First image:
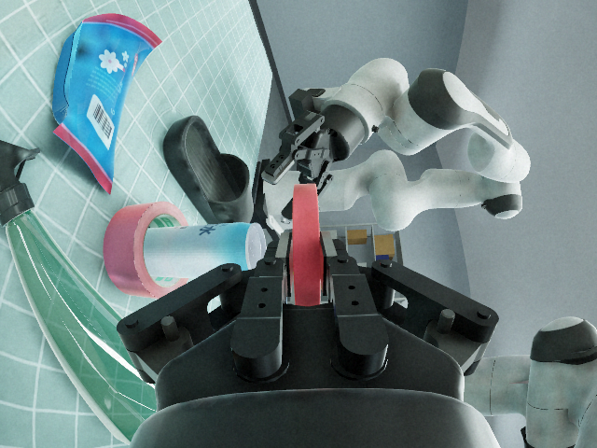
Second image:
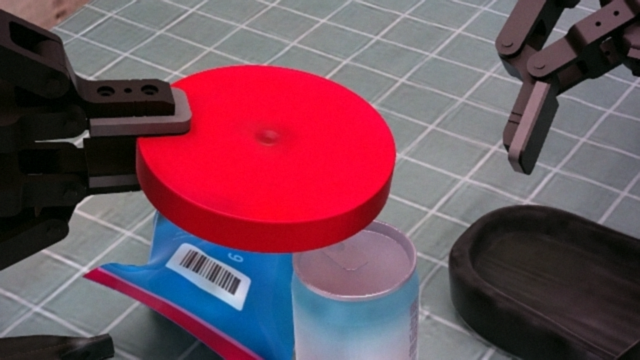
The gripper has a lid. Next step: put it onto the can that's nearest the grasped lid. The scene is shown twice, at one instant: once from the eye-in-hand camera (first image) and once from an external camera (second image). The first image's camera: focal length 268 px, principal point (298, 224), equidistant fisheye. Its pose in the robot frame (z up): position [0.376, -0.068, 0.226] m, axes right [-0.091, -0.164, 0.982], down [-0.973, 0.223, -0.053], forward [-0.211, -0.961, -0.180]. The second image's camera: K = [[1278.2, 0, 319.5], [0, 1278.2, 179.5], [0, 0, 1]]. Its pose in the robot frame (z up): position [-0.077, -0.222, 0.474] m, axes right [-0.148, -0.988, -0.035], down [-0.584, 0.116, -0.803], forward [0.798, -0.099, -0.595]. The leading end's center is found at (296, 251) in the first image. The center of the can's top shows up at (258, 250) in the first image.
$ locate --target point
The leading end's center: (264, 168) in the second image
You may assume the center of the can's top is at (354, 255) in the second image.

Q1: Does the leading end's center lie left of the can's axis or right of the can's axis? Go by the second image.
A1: Left

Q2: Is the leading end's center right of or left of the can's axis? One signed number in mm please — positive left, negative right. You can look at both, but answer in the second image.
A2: 33.3

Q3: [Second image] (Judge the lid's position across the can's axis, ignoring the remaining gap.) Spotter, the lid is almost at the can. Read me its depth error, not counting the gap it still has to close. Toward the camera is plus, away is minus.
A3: -5.4 mm

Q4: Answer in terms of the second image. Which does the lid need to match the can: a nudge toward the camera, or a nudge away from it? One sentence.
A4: It needs a nudge toward the camera.

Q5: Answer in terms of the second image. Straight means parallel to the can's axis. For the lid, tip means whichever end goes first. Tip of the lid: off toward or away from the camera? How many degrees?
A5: Away, 3°

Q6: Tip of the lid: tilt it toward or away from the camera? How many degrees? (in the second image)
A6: Toward, 3°

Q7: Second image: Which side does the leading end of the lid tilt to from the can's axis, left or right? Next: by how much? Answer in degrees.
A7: 8° left

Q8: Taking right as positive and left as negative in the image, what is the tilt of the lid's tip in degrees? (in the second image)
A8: -8°
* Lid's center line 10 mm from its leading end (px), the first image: (310, 251)
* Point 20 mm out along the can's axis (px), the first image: (280, 250)
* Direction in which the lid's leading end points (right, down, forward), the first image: [-1.00, 0.03, 0.03]
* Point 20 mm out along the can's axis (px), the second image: (353, 216)
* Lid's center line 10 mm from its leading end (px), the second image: (266, 147)
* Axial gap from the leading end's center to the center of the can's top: 40.9 mm
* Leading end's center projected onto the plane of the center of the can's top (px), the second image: (270, 251)
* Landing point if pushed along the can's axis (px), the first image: (243, 252)
